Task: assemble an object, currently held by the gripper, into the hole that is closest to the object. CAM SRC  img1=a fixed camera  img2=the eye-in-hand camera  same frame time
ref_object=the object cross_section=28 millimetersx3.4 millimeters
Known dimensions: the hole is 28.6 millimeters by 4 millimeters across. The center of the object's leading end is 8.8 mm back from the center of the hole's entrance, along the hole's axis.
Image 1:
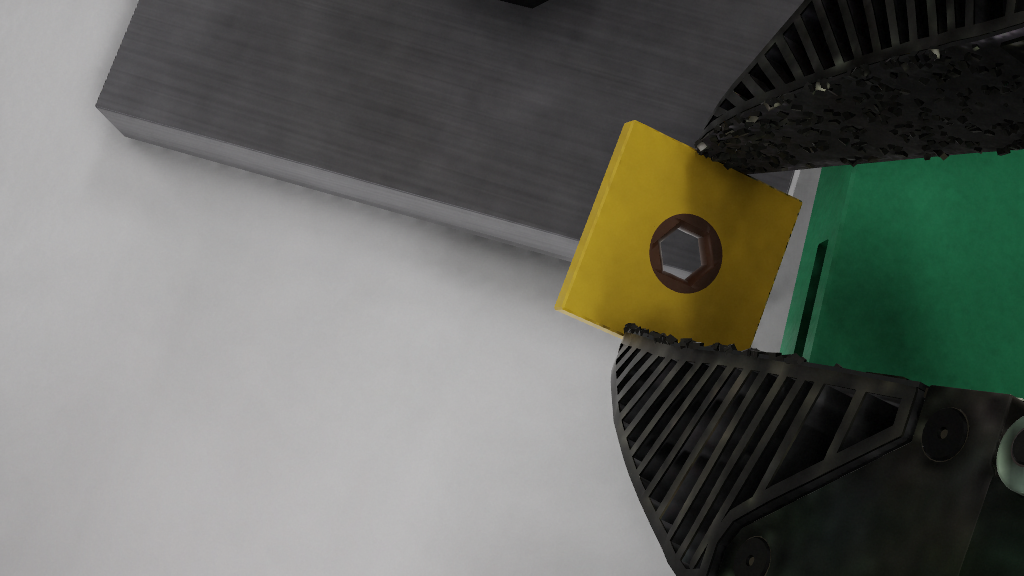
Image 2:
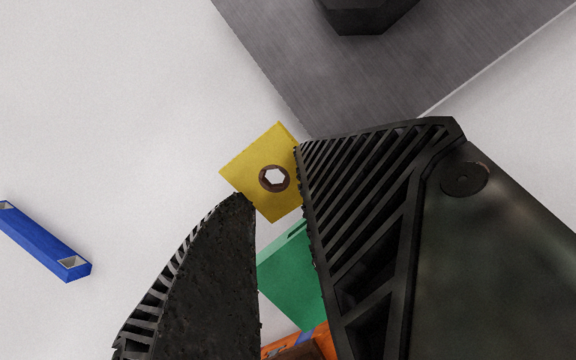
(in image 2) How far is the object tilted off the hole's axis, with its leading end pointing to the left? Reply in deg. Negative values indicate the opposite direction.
0.6
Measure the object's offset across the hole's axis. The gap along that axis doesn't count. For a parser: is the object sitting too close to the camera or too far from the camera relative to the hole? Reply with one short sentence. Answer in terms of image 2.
It is too close to the camera.
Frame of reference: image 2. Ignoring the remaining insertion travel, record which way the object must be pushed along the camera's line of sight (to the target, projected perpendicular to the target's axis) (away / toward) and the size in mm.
Away, 6.8 mm
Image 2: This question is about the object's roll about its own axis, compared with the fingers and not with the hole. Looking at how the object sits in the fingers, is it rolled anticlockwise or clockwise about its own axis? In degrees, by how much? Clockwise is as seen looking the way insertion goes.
1.5° clockwise
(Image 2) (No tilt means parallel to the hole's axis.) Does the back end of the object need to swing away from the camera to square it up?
Yes
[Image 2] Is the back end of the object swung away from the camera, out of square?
No
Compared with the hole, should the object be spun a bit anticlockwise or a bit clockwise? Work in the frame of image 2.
anticlockwise
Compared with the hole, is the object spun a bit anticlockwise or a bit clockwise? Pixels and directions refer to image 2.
clockwise
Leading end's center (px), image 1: [765, 293]
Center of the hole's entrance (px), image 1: [802, 333]
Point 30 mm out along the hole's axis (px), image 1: [608, 272]
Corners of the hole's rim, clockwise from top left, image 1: [818, 244], [829, 238], [786, 426], [776, 429]
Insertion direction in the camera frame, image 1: [0.95, 0.29, 0.14]
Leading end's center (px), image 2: [300, 203]
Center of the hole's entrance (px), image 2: [313, 216]
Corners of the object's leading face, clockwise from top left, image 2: [273, 219], [331, 180], [332, 185], [271, 224]
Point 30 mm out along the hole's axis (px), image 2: [259, 160]
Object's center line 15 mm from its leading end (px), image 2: [272, 174]
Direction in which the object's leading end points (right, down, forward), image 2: [0.65, 0.69, 0.31]
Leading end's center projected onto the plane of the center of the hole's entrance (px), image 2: [316, 220]
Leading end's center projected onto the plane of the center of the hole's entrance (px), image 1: [823, 311]
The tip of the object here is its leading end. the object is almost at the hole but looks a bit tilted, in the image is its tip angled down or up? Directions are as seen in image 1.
its tip is angled down.
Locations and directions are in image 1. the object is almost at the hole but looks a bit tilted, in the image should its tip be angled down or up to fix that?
its tip should be angled up.
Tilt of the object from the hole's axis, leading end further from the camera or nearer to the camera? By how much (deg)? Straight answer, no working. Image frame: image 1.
8.1° further
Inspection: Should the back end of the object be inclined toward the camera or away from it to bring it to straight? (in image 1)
The back end should be inclined 8.1° away from the camera.
